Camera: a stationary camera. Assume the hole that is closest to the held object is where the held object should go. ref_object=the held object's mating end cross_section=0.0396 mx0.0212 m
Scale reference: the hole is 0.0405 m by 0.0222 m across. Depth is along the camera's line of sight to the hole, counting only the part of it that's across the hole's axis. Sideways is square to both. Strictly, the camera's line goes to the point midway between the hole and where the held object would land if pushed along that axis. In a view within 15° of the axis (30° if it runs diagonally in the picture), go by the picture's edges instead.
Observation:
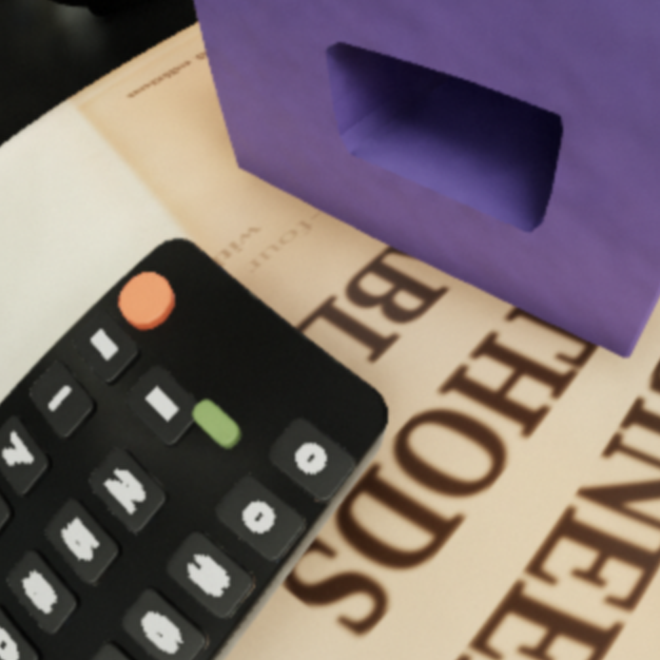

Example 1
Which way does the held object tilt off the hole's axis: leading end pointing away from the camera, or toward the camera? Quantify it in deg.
1 deg toward
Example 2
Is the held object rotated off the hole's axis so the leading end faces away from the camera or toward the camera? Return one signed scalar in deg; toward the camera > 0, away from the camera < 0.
+1
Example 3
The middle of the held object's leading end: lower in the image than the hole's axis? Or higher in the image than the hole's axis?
Lower
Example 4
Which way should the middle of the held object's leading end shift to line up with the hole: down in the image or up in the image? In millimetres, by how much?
7 mm up
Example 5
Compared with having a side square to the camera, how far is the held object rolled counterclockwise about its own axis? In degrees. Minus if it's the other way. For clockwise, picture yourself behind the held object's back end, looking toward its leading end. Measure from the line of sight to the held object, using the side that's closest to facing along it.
+20
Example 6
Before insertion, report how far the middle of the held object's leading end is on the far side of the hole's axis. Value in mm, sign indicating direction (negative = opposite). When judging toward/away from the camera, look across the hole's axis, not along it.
+12
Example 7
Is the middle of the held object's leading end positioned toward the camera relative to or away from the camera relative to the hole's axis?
Away
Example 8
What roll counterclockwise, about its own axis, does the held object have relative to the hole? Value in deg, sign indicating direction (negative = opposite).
-13
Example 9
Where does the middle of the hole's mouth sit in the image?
(430, 133)
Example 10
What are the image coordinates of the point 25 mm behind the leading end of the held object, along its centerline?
(161, 476)
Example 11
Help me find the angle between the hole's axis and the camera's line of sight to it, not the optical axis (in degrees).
49
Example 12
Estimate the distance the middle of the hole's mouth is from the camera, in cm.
8.0 cm
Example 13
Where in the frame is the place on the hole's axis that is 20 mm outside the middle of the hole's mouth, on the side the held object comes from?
(339, 211)
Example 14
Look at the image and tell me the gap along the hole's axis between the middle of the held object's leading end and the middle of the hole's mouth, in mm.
34
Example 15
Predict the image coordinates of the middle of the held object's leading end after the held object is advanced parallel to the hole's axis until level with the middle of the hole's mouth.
(424, 196)
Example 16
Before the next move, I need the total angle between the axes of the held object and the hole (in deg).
1
